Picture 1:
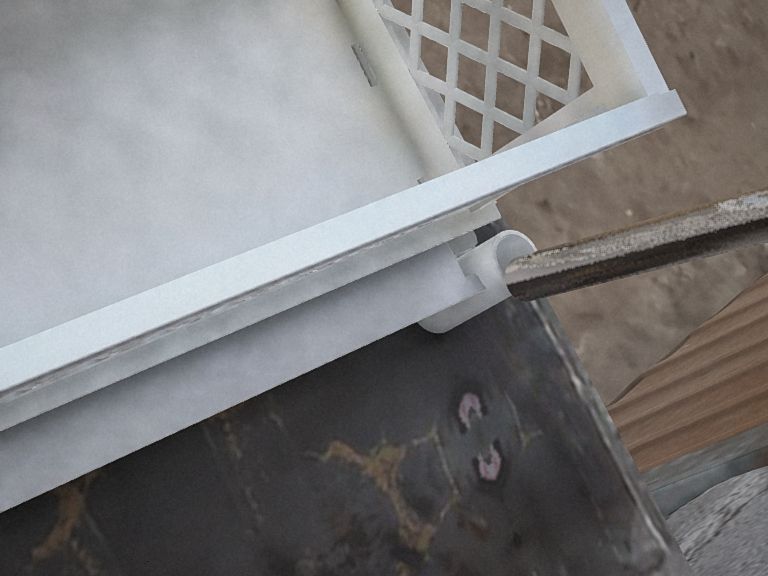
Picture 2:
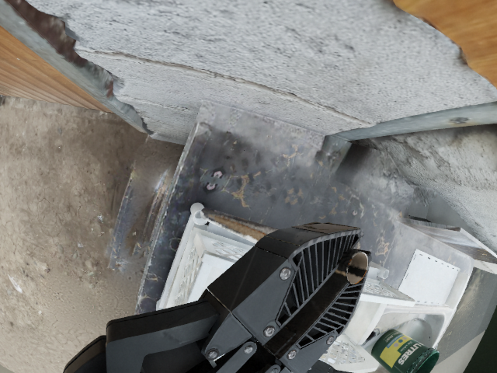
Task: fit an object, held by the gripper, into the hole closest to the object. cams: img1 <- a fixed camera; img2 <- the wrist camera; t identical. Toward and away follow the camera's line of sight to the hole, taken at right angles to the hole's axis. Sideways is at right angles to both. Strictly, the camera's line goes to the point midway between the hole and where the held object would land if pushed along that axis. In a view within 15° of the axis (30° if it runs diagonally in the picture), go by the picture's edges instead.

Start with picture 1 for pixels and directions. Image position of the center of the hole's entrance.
(516, 257)

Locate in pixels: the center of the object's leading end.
(524, 278)

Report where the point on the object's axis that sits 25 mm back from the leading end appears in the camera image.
(566, 267)

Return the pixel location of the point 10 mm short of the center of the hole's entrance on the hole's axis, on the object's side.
(533, 247)

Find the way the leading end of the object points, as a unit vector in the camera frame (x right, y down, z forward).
[-0.48, 0.14, 0.86]

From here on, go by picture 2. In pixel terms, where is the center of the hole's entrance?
(200, 217)

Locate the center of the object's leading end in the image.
(206, 213)

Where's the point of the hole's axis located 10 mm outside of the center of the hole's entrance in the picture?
(201, 219)

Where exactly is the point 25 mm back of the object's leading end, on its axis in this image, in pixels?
(212, 216)

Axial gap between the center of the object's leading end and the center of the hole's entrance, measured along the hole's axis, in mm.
3.4 mm

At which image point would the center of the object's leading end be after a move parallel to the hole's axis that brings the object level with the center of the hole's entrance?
(205, 213)

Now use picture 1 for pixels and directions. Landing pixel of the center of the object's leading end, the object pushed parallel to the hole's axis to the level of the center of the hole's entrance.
(518, 281)

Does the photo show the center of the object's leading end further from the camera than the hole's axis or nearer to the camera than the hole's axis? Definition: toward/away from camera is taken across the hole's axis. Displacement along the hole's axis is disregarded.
nearer

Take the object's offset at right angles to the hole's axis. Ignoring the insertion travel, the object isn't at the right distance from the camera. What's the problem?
It's too close to the camera.

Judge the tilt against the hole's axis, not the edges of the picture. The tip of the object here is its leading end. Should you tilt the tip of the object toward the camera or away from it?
toward

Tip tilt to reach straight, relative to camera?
8° toward the camera.

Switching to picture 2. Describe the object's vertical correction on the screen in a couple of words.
Move it down

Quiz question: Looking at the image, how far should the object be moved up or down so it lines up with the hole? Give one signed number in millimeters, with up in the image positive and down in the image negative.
-5.5 mm
